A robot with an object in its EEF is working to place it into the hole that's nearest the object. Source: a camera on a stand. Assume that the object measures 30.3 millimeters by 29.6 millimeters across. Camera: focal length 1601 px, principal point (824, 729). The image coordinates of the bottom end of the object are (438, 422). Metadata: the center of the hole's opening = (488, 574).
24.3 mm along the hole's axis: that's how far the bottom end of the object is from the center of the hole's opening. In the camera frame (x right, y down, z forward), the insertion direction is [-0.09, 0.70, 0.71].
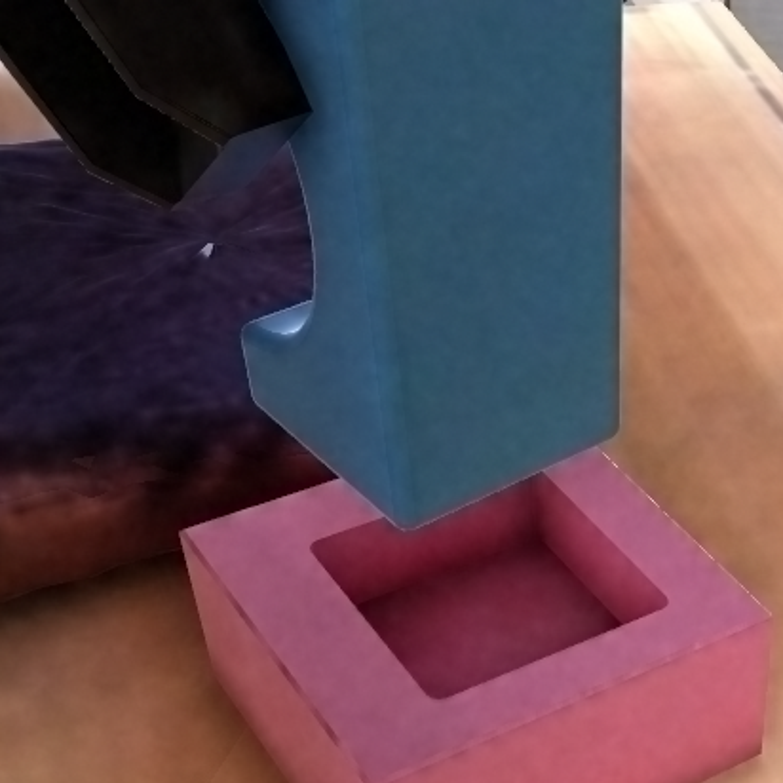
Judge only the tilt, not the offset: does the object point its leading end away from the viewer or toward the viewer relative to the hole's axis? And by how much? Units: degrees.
Away, 1 deg
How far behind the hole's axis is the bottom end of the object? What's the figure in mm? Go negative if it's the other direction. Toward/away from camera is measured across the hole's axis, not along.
-2.0
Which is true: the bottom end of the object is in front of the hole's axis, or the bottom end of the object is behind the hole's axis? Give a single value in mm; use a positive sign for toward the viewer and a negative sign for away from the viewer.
+2.0
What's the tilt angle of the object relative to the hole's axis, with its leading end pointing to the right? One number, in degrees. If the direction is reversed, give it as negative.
0
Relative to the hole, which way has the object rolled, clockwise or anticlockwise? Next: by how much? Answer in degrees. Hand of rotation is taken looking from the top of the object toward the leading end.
Anticlockwise, 7 deg
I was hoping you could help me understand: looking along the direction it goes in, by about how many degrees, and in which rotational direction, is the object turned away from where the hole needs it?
7° counterclockwise
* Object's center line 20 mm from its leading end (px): (423, 263)
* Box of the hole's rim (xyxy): [304, 464, 674, 703]
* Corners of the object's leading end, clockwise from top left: (248, 404), (467, 320), (625, 439), (404, 541)
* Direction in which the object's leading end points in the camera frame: [-0.10, 0.69, 0.72]
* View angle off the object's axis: 54 deg
